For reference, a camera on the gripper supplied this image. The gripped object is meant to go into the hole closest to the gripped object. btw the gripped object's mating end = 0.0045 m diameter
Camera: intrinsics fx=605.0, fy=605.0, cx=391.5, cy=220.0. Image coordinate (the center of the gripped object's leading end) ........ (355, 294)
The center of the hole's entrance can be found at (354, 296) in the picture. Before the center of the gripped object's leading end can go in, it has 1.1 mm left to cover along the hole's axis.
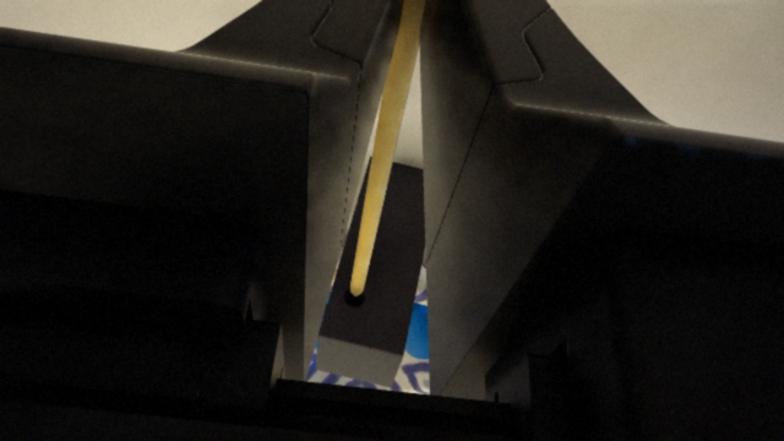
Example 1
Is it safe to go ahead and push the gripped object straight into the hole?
No. Swing the gripped object's tail end 5° farther from the camera, pivoting on its leading end. Then guide it straight in.
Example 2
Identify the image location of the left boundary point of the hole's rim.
(344, 294)
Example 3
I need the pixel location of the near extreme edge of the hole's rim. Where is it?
(353, 306)
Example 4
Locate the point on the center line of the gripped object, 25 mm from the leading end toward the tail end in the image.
(361, 263)
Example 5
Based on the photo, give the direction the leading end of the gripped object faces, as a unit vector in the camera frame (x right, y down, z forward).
[-0.13, 0.48, 0.87]
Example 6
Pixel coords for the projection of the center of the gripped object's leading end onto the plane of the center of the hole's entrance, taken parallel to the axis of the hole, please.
(355, 295)
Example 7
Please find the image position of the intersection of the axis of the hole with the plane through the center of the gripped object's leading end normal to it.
(354, 295)
